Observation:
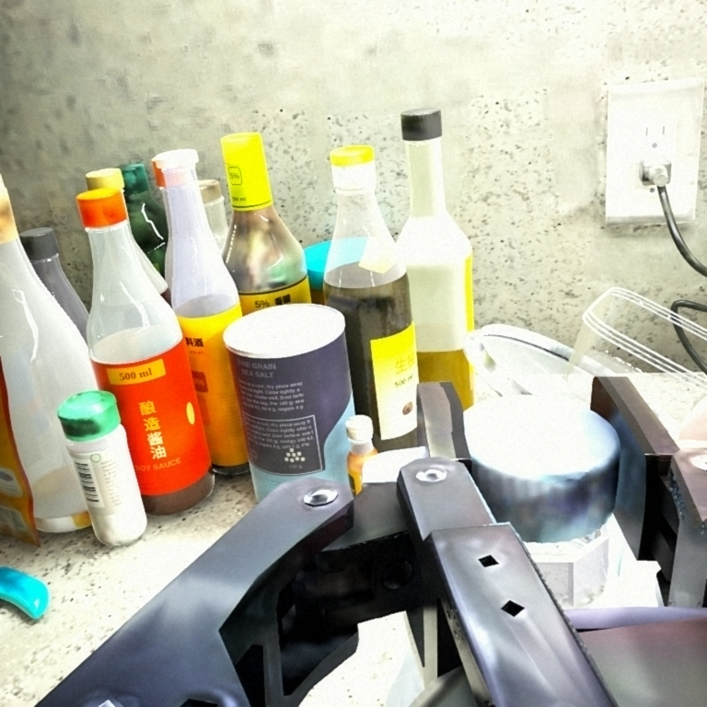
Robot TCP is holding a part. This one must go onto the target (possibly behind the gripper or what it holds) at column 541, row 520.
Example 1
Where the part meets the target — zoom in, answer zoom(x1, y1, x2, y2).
zoom(360, 310, 670, 620)
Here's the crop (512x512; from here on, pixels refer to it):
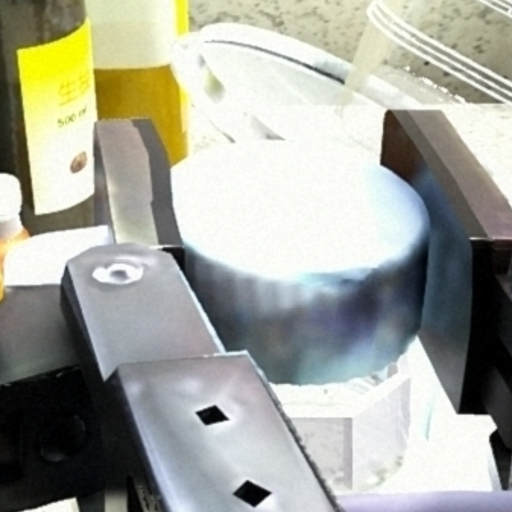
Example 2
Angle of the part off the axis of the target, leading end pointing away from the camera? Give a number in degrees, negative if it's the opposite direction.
-1
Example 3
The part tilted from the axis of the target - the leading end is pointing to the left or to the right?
left
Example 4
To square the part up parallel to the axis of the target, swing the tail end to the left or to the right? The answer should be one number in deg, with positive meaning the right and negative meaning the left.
-4
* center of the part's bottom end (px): [280, 303]
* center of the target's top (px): [300, 347]
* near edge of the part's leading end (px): [281, 387]
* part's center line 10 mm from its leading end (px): [285, 232]
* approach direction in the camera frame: [0.11, 0.90, 0.42]
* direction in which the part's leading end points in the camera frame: [0.04, 0.91, 0.42]
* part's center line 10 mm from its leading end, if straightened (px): [279, 233]
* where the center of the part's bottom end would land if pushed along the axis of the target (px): [281, 348]
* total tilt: 4 deg
